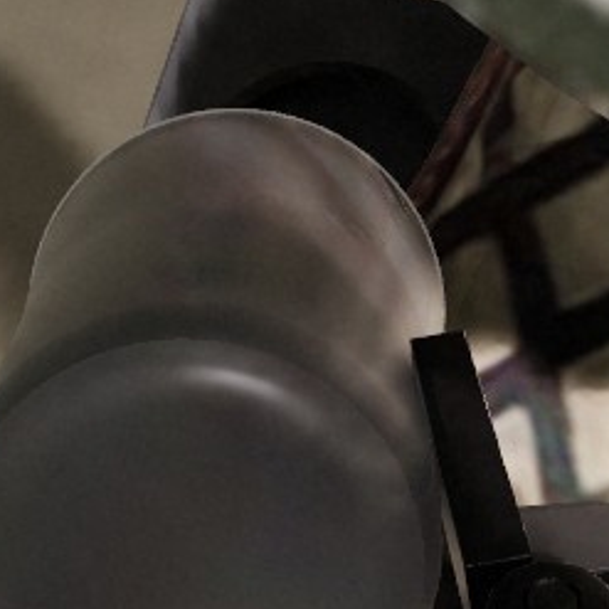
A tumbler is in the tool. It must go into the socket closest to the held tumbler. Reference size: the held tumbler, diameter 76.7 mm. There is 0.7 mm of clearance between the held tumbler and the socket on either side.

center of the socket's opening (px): [329, 203]
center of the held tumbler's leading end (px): [236, 315]
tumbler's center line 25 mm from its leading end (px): [229, 352]
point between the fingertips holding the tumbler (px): [205, 430]
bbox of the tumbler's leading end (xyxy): [30, 109, 443, 512]
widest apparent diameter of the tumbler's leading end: 415 px
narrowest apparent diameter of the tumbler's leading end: 402 px
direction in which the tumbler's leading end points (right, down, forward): [0.01, -0.14, 0.99]

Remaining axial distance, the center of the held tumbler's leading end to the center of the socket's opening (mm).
Hard to tell from nearly end-on: probably 90 to 125 mm. A look from the side would help.
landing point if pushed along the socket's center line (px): [269, 284]
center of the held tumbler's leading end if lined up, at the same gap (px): [324, 195]

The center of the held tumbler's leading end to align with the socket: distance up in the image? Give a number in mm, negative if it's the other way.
22

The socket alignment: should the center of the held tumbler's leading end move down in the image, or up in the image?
up

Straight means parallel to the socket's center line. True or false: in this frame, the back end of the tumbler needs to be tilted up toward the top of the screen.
True

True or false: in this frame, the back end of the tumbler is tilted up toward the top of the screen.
False

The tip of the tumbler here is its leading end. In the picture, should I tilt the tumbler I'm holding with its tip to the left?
No

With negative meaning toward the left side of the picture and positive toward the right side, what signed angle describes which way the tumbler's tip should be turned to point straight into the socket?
+2°

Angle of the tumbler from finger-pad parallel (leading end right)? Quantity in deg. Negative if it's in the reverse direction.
0
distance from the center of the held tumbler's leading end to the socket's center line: 27 mm
